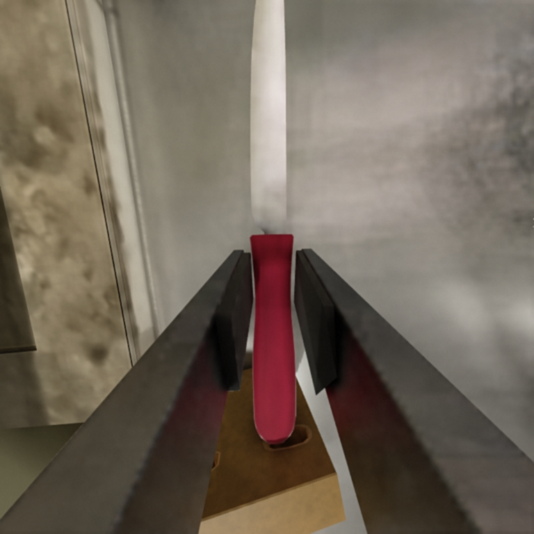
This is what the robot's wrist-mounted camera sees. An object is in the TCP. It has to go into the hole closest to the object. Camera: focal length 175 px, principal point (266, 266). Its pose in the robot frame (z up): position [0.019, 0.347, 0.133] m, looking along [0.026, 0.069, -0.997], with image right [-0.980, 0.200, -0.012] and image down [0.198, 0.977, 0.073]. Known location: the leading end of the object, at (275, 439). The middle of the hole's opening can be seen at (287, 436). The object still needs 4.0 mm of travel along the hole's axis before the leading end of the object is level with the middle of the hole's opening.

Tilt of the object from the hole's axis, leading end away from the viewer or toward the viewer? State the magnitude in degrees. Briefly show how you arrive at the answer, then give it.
If it were straight, the object would be seen about 42° from end-on
It's seen about 37° from end-on
Its tail end leans 42 - 37 = 5° toward the viewer, so its leading end points away from the viewer
So: Away, 5°

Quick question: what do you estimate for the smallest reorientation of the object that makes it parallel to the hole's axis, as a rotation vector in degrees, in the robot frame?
[5, 0, 11]

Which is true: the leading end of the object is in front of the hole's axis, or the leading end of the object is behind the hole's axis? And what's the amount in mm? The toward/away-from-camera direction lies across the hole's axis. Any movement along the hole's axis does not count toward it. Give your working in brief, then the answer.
Leading end at (275, 439), hole at (287, 436)
Gap along the axis ≈ 4.0 mm
Pushed straight in, it lands at (277, 446)
Its miss has a component of 6.2 px toward the viewer
Scale that way ≈ 2.08 px/mm
Offset = 6.2 / 2.08 = 3.0 mm
So: In front, 3.0 mm

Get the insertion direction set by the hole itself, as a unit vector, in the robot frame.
[0.00, 1.00, 0.00]

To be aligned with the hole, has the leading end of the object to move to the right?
Yes

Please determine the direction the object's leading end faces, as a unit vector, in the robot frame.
[0.18, 0.98, -0.08]

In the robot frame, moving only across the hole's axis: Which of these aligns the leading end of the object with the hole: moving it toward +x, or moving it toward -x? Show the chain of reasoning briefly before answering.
Move to the right ≈ 6.1 mm, along [-0.99, 0.00, -0.15]
Move away from the viewer ≈ 3.0 mm, along [0.15, 0.00, -0.99]
x: 6.1 × -0.99 + 3.0 × 0.15 = -5.6 mm
So: -x
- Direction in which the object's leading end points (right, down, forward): [0.02, 0.99, 0.15]
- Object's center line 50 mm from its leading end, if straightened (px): (254, 344)
